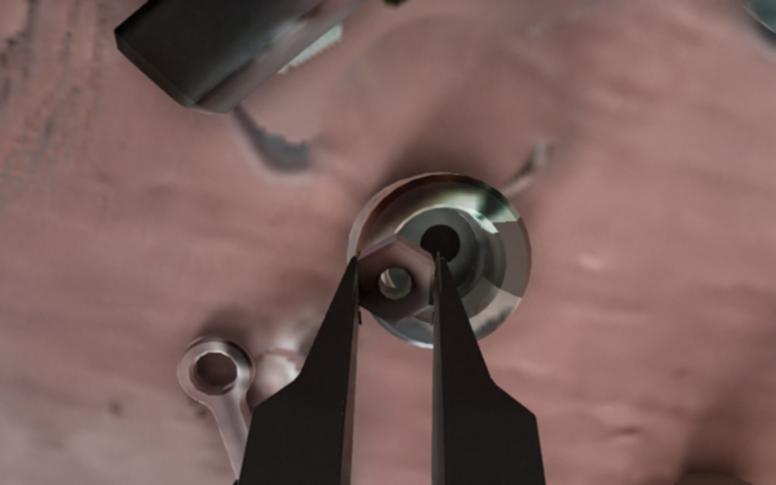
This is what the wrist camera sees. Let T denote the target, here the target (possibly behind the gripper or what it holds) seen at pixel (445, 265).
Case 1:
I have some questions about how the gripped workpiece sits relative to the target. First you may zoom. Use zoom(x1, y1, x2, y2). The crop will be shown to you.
zoom(220, 75, 630, 485)
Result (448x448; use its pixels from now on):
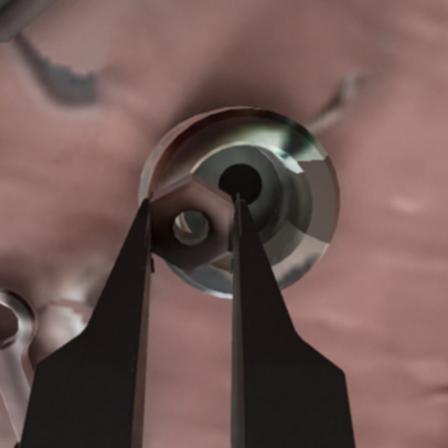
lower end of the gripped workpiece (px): (191, 215)
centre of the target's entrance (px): (246, 208)
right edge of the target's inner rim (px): (311, 207)
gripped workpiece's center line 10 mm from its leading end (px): (191, 229)
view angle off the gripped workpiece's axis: 12.6°
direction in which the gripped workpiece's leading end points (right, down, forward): [0.02, -0.16, 0.99]
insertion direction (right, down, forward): [-0.07, -0.17, 0.98]
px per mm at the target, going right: 5.2
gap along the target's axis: 5.4 mm
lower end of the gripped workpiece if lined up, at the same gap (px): (251, 214)
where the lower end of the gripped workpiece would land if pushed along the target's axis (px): (188, 209)
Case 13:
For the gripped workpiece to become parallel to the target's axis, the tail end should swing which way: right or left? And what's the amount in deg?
4.7° right
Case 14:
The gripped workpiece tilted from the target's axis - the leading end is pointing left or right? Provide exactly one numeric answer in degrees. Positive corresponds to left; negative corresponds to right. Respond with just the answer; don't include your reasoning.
-4.7
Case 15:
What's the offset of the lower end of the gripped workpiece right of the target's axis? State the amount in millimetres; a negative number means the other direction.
-11.0
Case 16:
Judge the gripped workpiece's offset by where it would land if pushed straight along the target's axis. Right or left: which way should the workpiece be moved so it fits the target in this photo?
right
